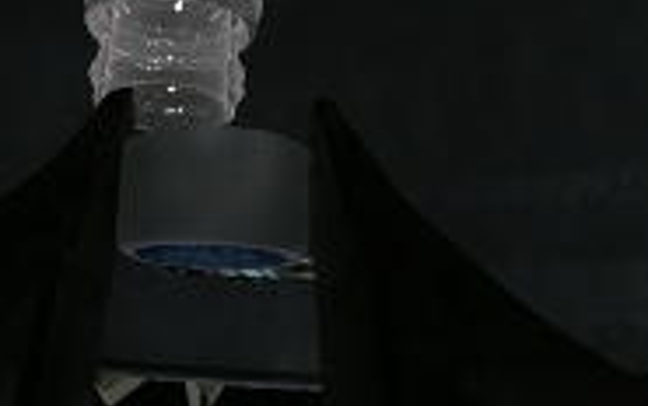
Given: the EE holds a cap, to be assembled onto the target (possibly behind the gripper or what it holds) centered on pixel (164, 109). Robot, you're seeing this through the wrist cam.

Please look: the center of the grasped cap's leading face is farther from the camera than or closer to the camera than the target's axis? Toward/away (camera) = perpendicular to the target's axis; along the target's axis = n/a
Closer
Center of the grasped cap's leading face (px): (215, 152)
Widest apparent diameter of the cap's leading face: 189 px
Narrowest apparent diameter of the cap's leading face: 50 px
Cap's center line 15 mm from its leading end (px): (212, 247)
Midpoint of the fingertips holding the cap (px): (218, 80)
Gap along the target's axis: 8.3 mm
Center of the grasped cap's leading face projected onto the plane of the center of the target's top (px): (217, 105)
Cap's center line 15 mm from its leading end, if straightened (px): (211, 246)
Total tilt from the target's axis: 4°
